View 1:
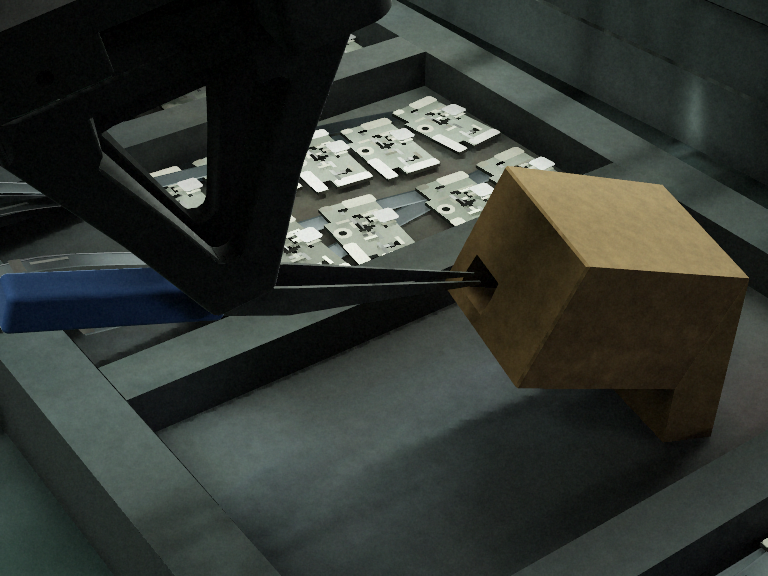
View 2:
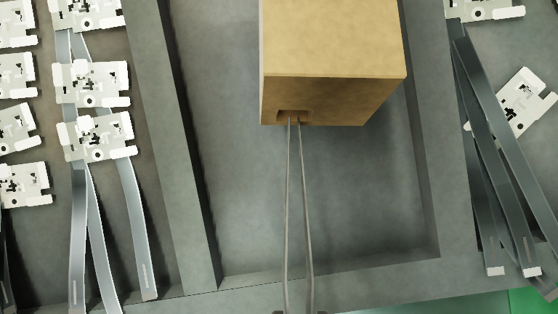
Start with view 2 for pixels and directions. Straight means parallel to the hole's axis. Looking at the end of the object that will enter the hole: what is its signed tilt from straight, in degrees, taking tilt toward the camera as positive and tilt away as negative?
7°
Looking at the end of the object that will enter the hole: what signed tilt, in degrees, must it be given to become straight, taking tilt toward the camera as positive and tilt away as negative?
-7°
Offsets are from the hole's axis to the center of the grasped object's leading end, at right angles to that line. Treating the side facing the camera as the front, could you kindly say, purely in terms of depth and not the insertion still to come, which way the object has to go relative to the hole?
Toward the back
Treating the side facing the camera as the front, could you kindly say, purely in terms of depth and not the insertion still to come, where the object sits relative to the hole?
In front of it
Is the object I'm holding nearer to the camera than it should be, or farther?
It's nearer than it should be.
